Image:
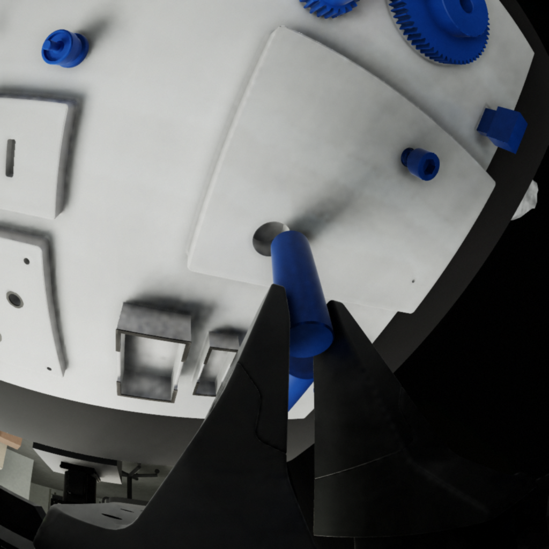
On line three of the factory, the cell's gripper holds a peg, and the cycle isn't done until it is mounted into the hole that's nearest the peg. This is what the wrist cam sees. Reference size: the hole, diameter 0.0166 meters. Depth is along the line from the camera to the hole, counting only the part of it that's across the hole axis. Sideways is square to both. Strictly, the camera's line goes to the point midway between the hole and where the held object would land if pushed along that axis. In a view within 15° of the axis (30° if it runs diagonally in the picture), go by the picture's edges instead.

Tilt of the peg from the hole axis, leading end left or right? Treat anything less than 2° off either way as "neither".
Right
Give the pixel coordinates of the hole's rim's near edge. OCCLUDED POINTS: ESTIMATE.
(264, 224)
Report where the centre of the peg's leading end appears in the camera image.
(290, 247)
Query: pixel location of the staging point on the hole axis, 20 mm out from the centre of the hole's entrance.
(283, 265)
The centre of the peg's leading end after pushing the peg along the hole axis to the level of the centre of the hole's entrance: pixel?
(286, 239)
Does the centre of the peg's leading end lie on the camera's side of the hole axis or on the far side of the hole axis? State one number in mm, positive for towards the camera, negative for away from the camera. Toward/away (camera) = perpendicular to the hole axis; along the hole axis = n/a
-3.0
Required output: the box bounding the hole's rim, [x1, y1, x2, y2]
[252, 221, 291, 256]
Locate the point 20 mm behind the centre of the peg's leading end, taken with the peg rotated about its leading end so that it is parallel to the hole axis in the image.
(304, 275)
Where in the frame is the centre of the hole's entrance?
(272, 239)
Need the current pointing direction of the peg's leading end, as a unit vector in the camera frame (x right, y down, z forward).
[-0.05, -0.61, 0.79]
